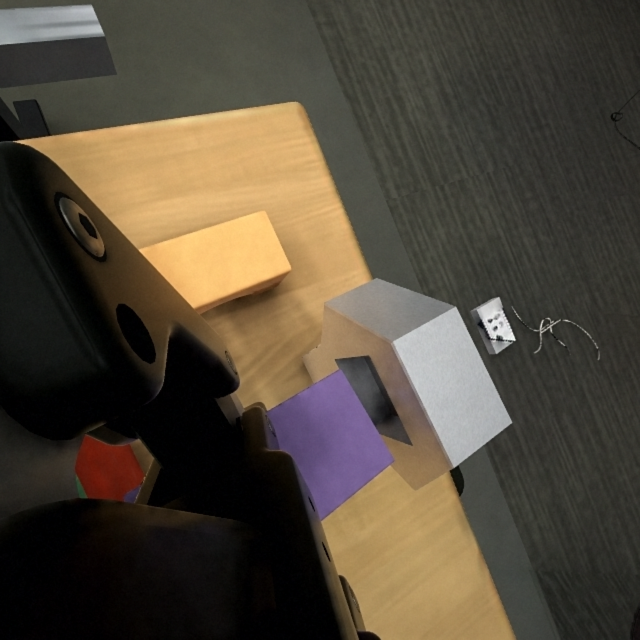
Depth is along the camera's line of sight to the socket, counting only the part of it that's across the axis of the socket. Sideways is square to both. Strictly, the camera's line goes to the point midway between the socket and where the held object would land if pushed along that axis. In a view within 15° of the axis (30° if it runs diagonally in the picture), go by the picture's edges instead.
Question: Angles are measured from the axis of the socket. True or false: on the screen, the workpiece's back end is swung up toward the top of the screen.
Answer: False
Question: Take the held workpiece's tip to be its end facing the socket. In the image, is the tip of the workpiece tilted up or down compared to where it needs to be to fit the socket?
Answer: up
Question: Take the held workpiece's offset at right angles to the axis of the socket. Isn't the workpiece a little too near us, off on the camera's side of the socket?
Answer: Yes
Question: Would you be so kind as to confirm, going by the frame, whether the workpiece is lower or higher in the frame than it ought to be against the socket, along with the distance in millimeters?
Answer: Lower, 2.9 mm
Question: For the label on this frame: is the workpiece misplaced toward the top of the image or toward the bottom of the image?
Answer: Bottom
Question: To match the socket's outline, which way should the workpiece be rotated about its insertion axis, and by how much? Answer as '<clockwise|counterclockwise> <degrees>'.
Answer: clockwise 11
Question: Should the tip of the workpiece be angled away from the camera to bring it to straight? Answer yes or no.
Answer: no
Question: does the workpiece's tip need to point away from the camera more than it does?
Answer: no
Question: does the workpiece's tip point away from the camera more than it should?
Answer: yes
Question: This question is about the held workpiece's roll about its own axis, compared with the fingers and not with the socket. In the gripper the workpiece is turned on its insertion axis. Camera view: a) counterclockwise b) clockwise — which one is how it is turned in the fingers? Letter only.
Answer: a
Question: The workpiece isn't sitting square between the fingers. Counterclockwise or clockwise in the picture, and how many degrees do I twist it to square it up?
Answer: Clockwise, 14°
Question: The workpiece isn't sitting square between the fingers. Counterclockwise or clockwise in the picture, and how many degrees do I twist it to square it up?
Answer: Clockwise, 14°
